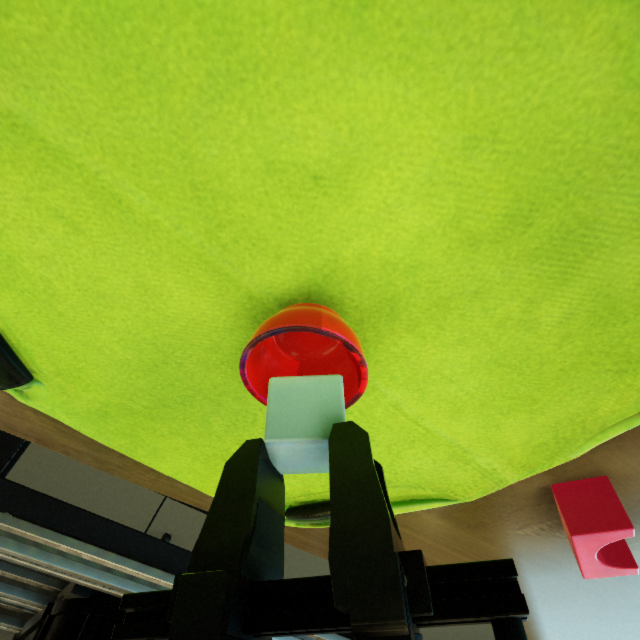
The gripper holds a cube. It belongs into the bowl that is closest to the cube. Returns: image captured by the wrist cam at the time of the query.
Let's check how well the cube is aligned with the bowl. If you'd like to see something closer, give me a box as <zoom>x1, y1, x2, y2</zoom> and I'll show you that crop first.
<zoom>160, 260, 410, 510</zoom>
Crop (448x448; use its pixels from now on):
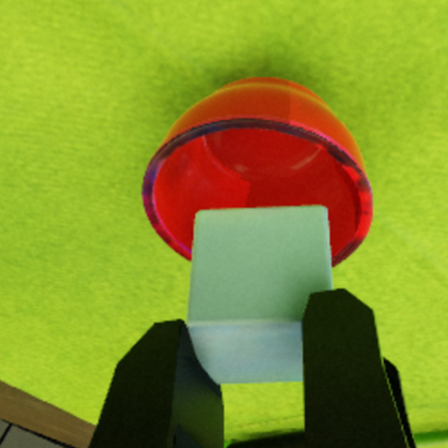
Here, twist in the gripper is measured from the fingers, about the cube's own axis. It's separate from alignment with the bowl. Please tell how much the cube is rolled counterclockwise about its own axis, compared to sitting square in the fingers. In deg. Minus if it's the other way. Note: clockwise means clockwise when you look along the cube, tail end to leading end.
-14
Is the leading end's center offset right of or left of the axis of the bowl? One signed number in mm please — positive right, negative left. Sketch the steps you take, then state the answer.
Leading end at (265, 240), bowl at (256, 209)
Gap along the axis ≈ 7.8 mm
Pushed straight in, it lands at (268, 211)
Its miss has a component of 12.2 px right
Scale that way ≈ 4.91 px/mm
Offset = 12.2 / 4.91 = 2.5 mm
=> 2.5
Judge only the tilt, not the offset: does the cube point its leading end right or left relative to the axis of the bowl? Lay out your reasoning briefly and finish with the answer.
Leading end at (265, 240)
20 mm back along its center line: (264, 336)
If it were straight, that would be at (253, 328)
The difference has a component of 12.2 px right
At about 5.71 px/mm, that's 12.2 / 5.71 = 2.1 mm
Its tail end leans asin(2.1 / 20) = 6° that way, so its leading end points left
=> Left
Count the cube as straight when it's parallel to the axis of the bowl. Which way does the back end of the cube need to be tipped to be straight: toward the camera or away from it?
The back end needs to be tipped toward the camera.
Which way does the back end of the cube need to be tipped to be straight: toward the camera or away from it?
The back end needs to be tipped toward the camera.
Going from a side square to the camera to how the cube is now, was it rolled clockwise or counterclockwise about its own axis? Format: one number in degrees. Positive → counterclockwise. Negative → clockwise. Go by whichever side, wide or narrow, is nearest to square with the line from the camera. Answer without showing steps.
4
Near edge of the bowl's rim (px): (267, 130)
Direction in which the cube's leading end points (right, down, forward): [-0.02, -0.72, 0.69]
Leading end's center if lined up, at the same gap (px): (252, 238)
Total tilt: 9°
